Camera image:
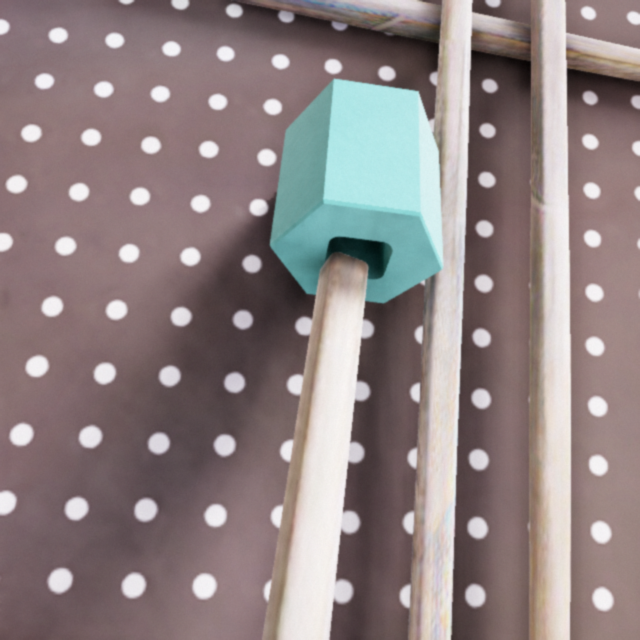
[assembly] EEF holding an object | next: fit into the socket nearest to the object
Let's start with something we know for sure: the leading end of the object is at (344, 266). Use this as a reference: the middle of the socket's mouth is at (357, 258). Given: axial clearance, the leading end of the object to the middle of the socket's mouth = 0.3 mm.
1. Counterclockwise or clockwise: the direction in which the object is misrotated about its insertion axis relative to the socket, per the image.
clockwise
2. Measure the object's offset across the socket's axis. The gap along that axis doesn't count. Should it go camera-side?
Yes.
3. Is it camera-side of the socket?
No.
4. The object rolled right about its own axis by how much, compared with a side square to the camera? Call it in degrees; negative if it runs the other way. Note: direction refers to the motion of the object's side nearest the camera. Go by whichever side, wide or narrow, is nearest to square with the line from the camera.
+20
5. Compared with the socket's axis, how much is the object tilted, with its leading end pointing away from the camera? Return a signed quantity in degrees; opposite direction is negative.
+3
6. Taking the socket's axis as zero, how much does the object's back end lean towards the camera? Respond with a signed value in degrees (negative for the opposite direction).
+3
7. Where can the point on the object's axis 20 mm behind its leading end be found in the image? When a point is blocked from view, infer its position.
(329, 377)
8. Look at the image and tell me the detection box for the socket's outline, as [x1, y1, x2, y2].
[322, 234, 395, 280]
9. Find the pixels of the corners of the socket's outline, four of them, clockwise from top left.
(330, 234), (395, 243), (381, 280), (322, 273)
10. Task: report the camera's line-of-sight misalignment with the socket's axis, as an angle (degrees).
54
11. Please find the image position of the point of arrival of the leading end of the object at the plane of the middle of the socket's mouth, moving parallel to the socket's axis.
(344, 264)
